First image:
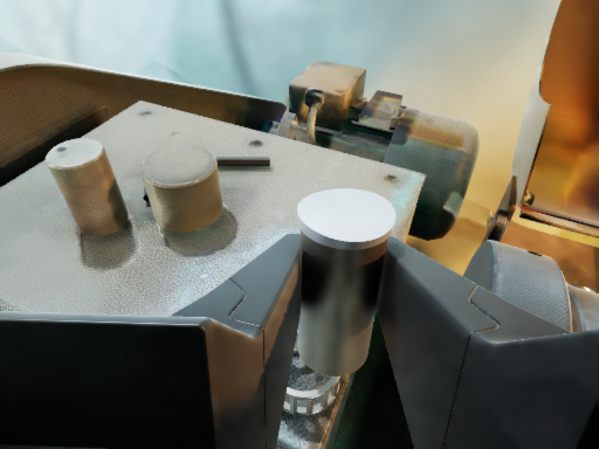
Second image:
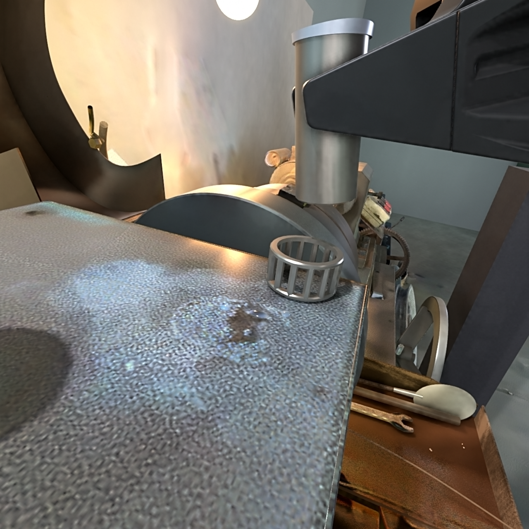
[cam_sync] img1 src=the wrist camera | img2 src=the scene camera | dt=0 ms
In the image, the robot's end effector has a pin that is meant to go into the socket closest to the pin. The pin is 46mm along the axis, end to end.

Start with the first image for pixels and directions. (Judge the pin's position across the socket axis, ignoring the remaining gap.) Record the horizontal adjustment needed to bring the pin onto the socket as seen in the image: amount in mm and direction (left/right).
8.2 mm left

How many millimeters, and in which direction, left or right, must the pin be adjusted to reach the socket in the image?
8.2 mm, left

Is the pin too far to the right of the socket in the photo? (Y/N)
Y

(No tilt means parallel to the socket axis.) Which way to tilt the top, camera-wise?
Toward the camera.

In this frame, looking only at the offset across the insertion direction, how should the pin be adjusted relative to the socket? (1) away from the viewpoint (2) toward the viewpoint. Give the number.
1

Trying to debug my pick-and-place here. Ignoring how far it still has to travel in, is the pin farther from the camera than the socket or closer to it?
Closer

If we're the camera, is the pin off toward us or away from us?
toward us
